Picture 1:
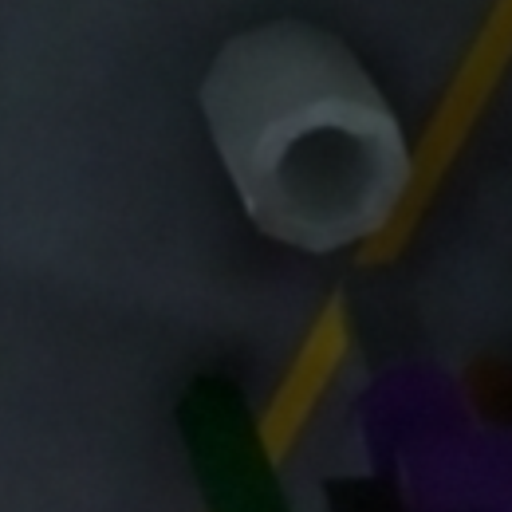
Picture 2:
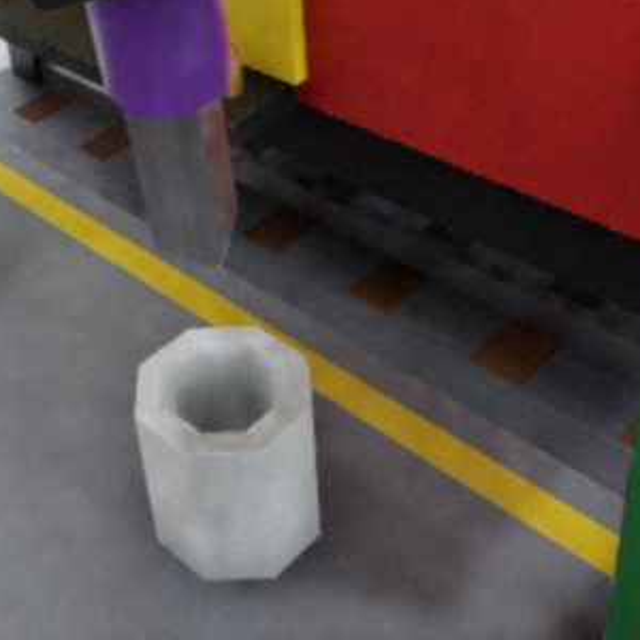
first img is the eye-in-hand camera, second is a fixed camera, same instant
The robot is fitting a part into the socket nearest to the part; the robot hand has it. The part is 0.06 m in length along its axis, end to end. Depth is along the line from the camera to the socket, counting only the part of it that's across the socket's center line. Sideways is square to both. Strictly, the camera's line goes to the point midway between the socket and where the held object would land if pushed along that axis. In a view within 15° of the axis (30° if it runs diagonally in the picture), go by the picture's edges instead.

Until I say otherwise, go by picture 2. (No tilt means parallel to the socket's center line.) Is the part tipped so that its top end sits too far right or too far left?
left
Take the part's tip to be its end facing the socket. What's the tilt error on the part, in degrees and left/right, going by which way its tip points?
2° right
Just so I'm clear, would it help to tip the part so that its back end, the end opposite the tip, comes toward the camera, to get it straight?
No
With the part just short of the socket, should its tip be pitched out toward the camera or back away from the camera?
Out toward the camera
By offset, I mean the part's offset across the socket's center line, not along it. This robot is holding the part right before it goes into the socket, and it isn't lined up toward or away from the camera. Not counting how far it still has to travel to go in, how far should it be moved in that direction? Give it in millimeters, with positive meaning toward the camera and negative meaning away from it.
-2 mm
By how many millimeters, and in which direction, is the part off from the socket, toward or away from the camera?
2 mm toward the camera
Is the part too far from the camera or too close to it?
Too close to the camera, by 2 mm.
